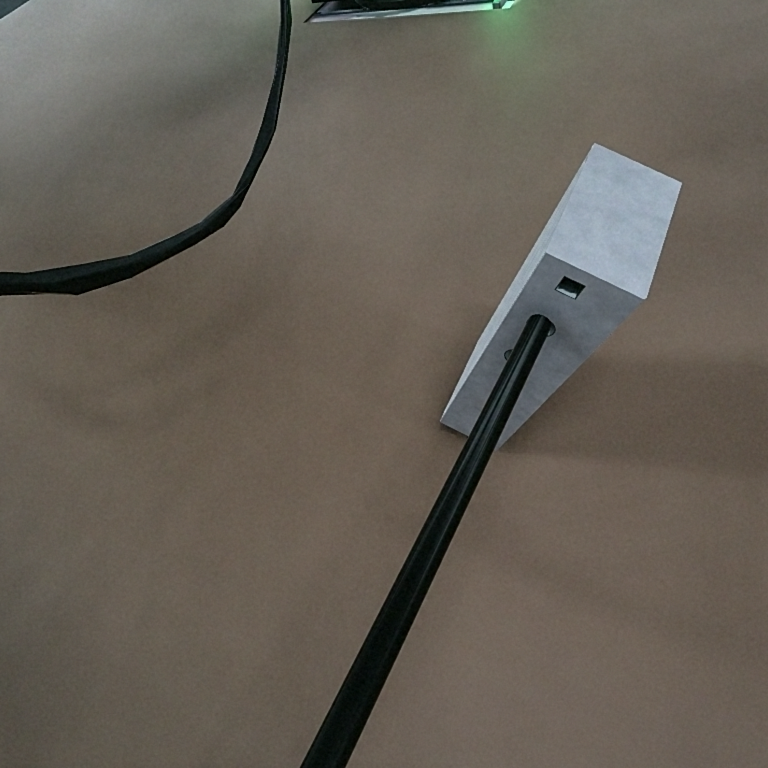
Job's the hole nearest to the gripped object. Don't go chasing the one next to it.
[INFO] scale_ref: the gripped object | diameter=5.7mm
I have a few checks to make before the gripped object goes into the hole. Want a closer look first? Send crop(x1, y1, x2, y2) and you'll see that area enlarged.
crop(450, 260, 630, 440)
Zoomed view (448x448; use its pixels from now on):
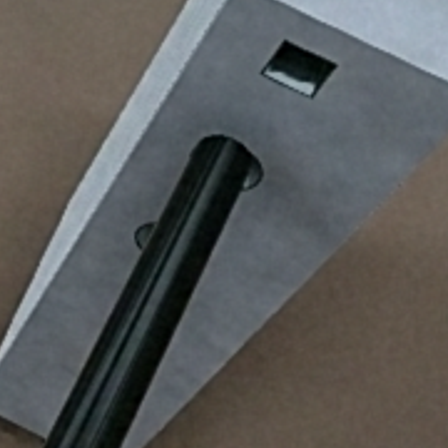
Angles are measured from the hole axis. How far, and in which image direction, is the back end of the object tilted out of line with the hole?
2° to the left
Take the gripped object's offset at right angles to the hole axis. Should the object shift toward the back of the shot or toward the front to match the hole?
Toward the back
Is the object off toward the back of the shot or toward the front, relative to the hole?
Toward the front
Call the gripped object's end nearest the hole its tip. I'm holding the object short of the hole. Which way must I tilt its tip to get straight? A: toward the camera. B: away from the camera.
A
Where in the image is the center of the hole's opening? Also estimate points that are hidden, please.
(226, 166)
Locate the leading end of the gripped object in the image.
(223, 158)
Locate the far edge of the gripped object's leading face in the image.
(214, 178)
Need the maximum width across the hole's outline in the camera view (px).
69 px
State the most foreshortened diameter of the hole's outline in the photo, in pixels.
43 px
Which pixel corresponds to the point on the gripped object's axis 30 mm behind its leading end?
(116, 375)
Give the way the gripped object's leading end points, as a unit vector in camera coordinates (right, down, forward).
[0.46, -0.68, 0.57]
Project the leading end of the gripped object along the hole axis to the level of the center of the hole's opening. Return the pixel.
(229, 143)
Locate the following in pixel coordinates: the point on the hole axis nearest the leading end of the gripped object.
(219, 181)
